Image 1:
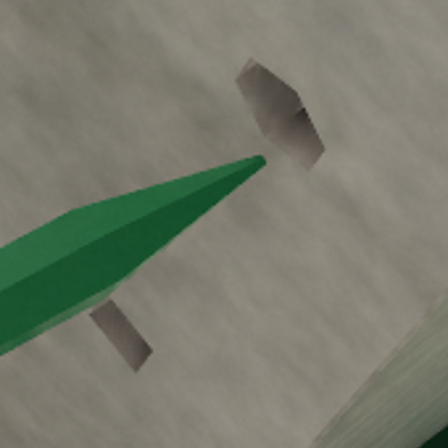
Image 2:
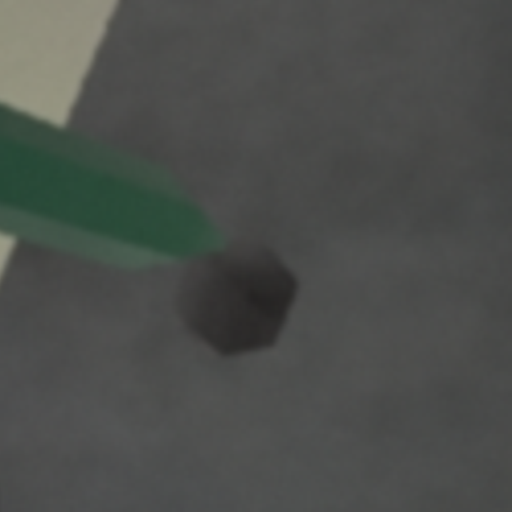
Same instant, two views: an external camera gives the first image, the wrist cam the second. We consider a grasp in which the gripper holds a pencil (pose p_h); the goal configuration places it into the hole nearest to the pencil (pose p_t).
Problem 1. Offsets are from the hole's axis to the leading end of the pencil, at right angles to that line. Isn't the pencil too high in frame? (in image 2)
Yes

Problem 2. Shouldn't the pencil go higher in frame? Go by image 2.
No

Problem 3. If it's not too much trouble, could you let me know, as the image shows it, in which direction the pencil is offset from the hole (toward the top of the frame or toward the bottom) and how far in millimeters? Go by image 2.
Toward the top of the frame, 3 mm

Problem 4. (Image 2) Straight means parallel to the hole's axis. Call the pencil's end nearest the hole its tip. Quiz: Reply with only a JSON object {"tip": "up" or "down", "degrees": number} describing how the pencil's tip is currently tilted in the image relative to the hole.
{"tip": "up", "degrees": 11}

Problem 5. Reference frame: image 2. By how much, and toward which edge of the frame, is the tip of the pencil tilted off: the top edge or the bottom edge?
11° toward the top edge
